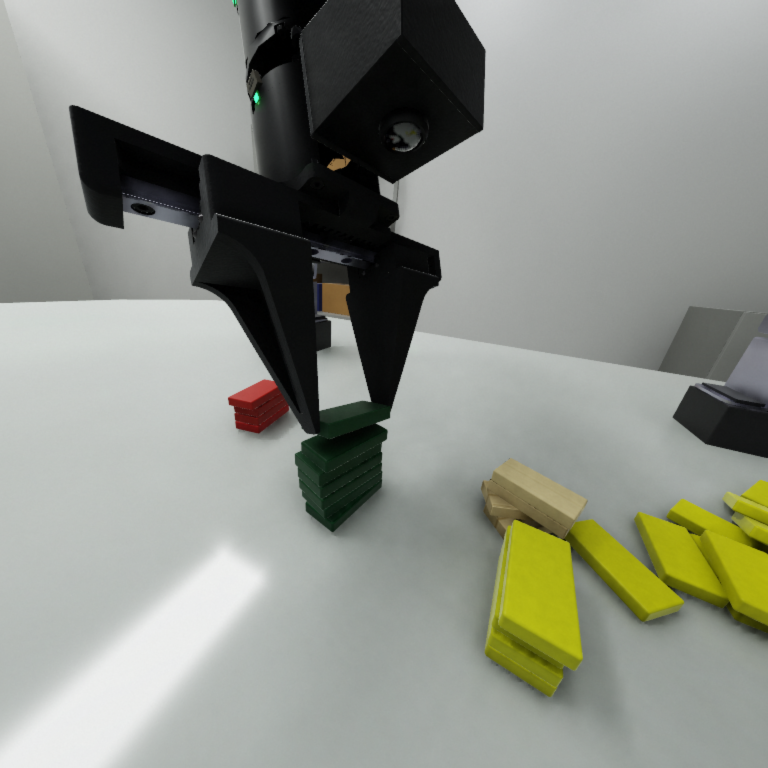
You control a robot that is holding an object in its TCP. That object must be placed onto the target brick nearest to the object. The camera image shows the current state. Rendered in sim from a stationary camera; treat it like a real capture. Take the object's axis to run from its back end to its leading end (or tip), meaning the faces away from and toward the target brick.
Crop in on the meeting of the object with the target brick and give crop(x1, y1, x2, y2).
crop(270, 340, 440, 510)
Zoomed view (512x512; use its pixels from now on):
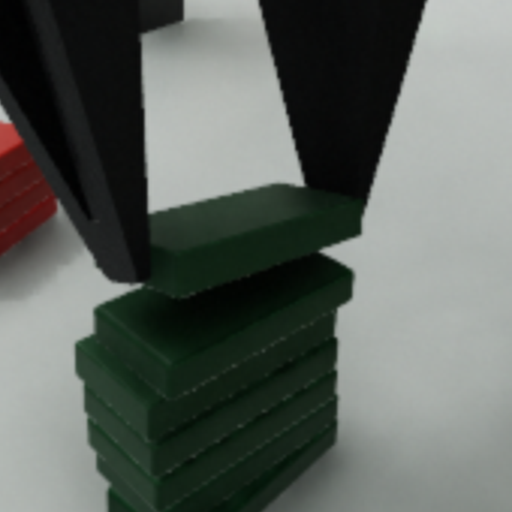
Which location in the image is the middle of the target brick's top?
[232, 286]
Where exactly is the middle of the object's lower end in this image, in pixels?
[237, 251]
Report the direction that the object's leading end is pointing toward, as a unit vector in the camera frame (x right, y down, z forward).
[0.00, 0.99, 0.16]
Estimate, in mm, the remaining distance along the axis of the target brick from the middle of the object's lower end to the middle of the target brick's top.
7 mm
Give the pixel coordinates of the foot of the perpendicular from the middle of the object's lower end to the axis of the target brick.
[233, 250]
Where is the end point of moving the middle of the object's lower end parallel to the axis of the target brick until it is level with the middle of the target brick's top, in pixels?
[236, 286]
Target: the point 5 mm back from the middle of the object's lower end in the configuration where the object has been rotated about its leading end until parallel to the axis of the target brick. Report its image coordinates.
[238, 225]
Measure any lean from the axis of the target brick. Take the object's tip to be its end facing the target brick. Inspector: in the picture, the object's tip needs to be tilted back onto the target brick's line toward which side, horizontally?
Left
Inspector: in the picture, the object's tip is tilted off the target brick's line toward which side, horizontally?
Right
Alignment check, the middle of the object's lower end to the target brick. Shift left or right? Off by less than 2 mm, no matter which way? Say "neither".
neither
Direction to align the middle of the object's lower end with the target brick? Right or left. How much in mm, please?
1 mm left
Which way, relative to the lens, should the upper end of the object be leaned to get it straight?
Toward the lens
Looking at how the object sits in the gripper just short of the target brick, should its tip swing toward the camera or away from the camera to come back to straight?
Its tip should swing 13.0° away from the camera.
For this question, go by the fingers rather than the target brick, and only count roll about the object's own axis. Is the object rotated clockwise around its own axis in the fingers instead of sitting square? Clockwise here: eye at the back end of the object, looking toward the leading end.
No
